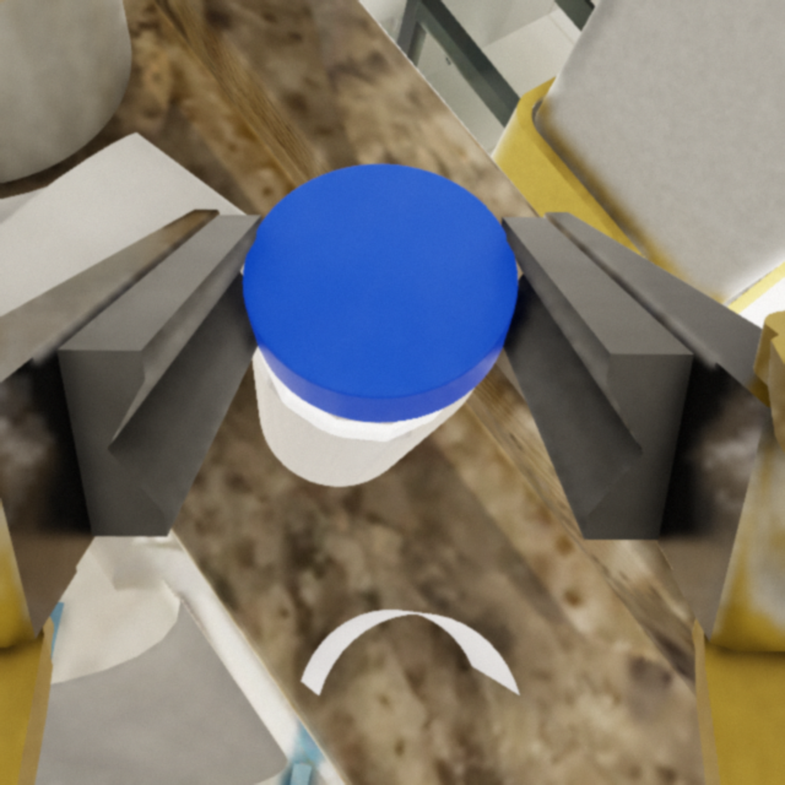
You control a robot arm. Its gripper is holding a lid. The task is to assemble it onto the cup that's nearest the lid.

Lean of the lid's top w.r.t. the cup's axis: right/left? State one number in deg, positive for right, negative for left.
-11

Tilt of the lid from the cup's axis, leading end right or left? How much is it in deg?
Right, 11 deg

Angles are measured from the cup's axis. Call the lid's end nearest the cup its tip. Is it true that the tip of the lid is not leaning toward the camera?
No

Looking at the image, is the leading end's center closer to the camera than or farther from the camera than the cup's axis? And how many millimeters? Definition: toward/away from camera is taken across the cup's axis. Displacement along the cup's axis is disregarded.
Farther, 2.8 mm
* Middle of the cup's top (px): (370, 328)
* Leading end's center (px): (380, 302)
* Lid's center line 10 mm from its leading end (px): (380, 271)
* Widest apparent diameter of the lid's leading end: 257 px
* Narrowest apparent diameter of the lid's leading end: 222 px
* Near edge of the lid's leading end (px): (335, 415)
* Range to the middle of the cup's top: 13.2 cm
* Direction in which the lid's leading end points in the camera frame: [-0.01, 0.40, 0.92]
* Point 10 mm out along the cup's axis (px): (379, 305)
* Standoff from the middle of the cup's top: 5.8 mm
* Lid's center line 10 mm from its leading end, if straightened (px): (391, 277)
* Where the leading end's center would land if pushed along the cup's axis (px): (375, 316)
